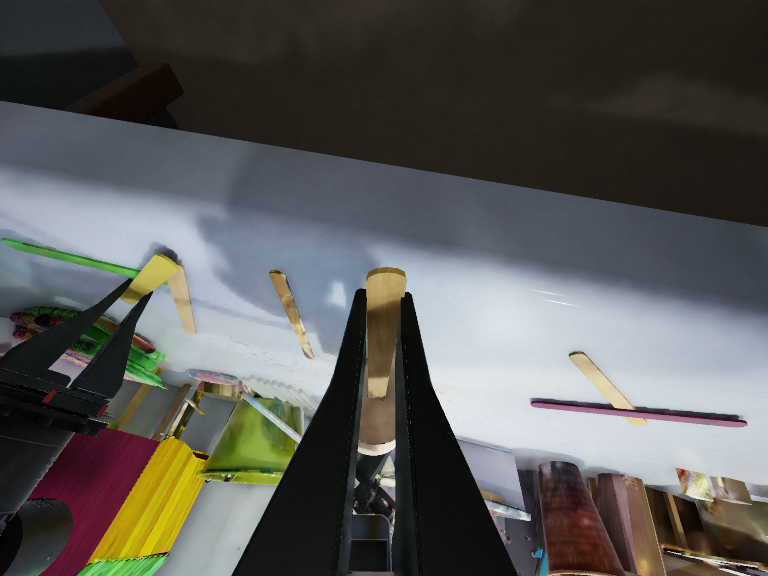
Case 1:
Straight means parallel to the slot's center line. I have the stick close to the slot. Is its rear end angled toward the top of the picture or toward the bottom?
Bottom
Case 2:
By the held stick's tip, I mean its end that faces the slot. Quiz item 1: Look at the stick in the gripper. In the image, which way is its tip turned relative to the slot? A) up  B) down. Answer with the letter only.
A
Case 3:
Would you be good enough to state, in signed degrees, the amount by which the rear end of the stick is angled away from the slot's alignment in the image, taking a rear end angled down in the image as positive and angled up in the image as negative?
+3°
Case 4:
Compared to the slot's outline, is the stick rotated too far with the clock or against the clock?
against
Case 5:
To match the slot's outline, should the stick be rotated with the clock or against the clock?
with
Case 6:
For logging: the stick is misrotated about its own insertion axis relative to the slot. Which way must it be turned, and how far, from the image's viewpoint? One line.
clockwise 15 degrees
